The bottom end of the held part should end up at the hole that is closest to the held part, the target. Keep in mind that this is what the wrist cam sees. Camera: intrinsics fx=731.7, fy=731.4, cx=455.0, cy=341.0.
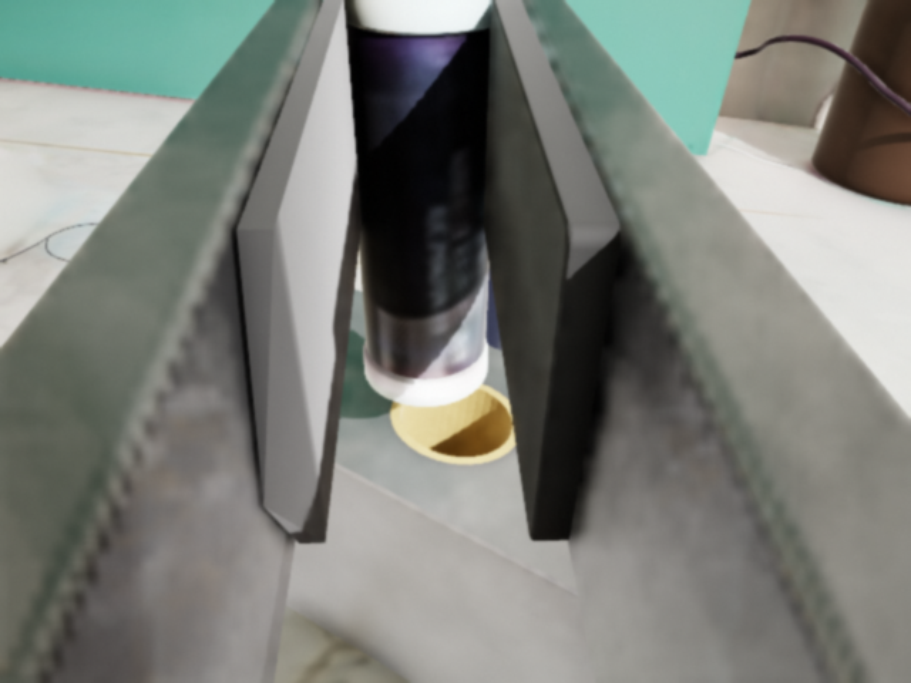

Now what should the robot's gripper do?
Tilt the held part's upper end 7 degrees right and 3 degrees away from the camera, pivoting on its bottom. Shift the held part 6 mm right and 7 mm away from the camera. Then slide it straight in.
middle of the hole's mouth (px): (456, 417)
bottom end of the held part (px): (426, 368)
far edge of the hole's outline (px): (460, 383)
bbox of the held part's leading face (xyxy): [364, 332, 487, 409]
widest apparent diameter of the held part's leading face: 122 px
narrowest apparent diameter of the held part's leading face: 76 px
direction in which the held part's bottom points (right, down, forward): [-0.01, 0.80, 0.59]
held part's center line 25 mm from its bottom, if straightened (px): (446, 226)
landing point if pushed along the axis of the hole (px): (416, 438)
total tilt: 7 degrees
